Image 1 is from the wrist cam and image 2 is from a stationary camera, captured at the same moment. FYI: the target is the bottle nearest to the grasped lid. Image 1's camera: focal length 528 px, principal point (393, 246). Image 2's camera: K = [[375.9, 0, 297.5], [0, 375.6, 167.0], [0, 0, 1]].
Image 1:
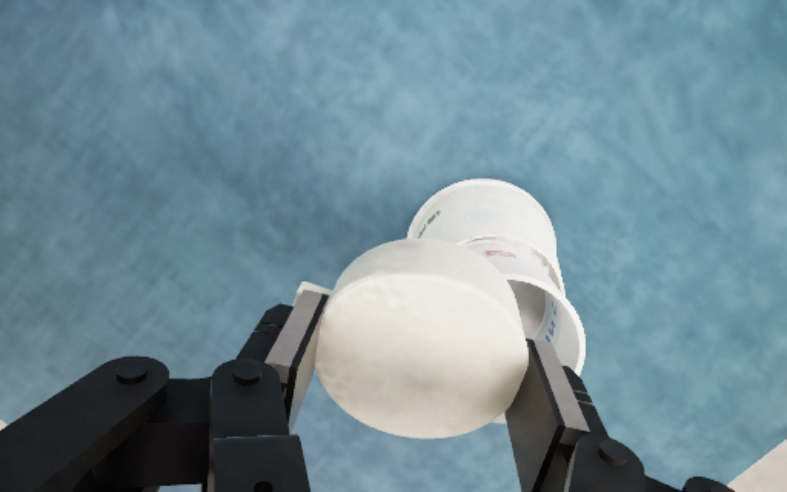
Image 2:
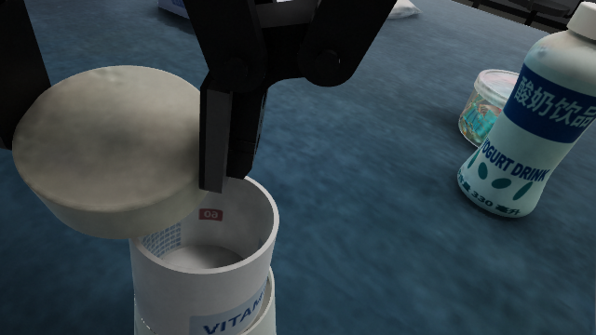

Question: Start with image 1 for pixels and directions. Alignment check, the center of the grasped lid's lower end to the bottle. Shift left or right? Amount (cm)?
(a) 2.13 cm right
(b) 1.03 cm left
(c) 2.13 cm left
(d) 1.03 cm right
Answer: a
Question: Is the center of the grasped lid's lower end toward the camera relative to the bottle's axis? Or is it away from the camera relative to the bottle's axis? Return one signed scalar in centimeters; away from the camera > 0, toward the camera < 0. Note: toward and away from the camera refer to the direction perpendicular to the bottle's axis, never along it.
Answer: -1.76
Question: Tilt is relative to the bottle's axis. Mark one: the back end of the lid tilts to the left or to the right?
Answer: left
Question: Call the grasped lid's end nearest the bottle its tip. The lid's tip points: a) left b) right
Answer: b
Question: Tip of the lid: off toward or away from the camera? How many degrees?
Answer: Toward, 16°
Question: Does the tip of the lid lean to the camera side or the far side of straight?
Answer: It leans to the camera side, by 16°.
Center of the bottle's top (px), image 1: (503, 351)
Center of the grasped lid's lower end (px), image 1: (422, 319)
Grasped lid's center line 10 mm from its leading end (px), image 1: (420, 342)
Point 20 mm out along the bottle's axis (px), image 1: (515, 383)
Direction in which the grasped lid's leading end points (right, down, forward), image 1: [0.10, -0.50, 0.86]
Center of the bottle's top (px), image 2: (206, 212)
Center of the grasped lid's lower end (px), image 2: (133, 164)
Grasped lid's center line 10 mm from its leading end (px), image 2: (127, 146)
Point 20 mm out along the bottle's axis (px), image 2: (209, 164)
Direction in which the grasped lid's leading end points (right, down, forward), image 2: [-0.16, 0.57, 0.81]
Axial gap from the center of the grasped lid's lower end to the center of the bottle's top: 0.78 cm
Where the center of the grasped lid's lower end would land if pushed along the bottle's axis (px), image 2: (135, 182)
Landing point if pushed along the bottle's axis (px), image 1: (422, 310)
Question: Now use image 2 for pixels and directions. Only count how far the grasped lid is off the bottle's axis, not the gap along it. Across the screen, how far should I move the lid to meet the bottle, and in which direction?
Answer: 22.4 mm to the right
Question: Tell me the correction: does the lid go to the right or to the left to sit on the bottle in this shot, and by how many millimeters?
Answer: To the right, 22.4 millimeters
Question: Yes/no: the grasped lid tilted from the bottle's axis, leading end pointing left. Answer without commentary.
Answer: No
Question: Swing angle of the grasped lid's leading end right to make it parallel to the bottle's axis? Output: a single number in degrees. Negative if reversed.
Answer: -5
